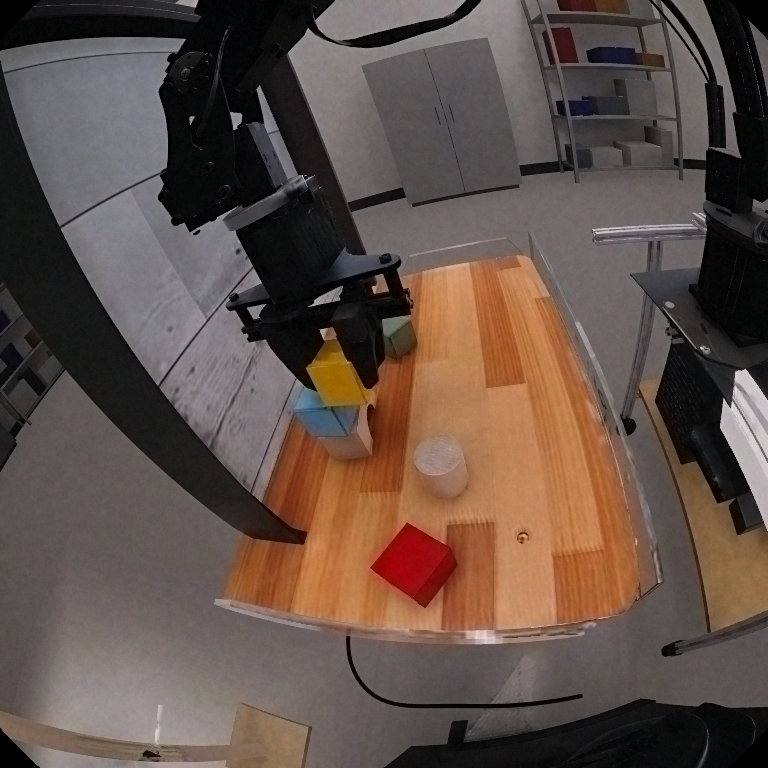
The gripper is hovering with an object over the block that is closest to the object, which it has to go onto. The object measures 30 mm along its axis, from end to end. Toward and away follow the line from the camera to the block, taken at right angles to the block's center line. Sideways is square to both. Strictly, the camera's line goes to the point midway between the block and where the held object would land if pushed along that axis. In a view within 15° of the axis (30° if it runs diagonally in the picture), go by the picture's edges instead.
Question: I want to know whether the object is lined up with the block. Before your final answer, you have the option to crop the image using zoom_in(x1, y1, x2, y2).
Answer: zoom_in(240, 310, 480, 550)
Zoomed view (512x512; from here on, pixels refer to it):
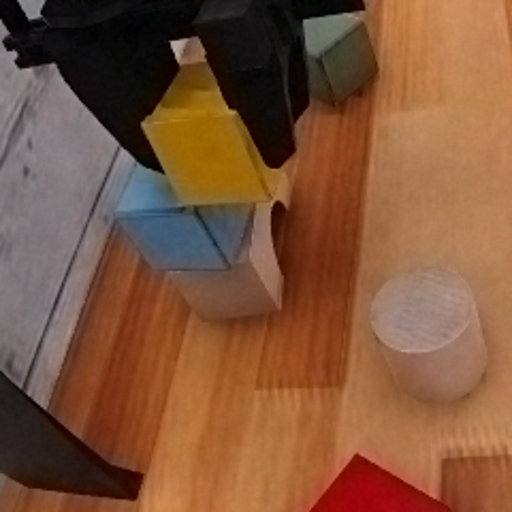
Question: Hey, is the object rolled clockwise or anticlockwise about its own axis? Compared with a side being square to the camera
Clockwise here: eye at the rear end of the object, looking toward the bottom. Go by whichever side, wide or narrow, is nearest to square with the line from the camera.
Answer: Clockwise
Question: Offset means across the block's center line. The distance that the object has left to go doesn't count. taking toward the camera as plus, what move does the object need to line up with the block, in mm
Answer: -32.3 mm
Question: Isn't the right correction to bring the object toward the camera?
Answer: No
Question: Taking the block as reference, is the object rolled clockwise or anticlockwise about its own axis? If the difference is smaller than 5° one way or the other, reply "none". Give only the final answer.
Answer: none
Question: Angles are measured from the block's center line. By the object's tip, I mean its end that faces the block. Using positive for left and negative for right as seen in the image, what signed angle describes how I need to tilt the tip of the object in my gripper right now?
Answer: -3°
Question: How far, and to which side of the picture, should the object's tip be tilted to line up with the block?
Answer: 3° to the right
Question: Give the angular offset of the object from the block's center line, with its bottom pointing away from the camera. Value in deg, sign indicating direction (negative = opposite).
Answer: -4
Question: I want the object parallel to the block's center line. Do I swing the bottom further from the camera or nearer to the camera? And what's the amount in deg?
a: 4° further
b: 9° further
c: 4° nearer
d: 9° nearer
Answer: a
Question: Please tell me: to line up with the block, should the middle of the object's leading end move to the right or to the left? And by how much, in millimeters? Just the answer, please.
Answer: Left, 11.0 mm
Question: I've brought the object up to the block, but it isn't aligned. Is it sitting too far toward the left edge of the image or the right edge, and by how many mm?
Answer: The right edge, 11.0 mm
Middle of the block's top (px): (182, 140)
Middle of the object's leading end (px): (241, 172)
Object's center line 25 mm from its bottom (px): (209, 100)
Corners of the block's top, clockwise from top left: (173, 85), (248, 74), (194, 210), (110, 214)
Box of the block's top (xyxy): [110, 74, 248, 214]
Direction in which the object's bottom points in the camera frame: [0.28, 0.77, 0.58]
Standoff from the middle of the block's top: 3.4 mm
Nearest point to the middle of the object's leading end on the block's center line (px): (178, 132)
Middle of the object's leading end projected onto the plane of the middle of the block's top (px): (245, 180)
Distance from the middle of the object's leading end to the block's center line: 34.1 mm
